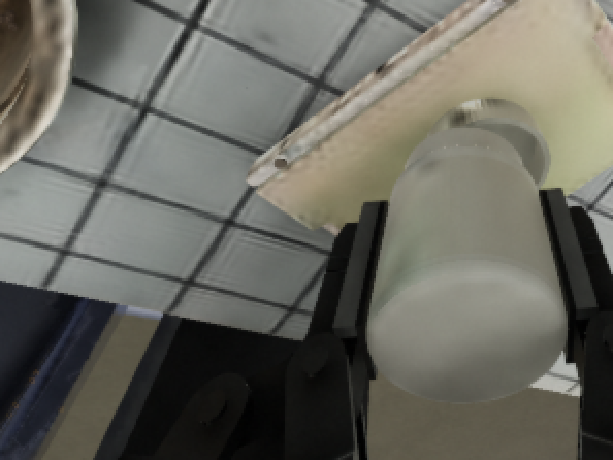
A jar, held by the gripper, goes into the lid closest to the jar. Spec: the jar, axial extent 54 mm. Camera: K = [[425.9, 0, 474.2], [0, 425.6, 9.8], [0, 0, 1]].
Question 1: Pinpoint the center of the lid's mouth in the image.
[489, 171]
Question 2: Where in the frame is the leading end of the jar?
[464, 177]
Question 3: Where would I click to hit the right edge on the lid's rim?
[544, 155]
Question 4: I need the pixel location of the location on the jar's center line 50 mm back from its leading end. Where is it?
[467, 328]
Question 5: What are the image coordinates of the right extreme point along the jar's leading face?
[523, 166]
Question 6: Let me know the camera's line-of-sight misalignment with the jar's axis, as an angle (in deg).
42°
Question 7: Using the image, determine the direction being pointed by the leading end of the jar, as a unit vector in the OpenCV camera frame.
[-0.04, -0.35, 0.93]
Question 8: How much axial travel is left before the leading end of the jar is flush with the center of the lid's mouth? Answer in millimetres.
4.8 mm
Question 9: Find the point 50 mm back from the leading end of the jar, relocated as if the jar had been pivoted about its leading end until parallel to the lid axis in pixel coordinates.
[495, 328]
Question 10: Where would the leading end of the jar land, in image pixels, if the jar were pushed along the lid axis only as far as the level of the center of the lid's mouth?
[462, 167]
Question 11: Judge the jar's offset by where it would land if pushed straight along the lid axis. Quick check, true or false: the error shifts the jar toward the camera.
True
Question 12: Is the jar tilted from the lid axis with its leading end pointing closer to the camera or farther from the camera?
farther
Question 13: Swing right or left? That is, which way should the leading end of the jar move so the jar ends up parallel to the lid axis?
left
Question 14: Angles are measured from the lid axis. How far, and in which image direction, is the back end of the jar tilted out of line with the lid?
7° to the left
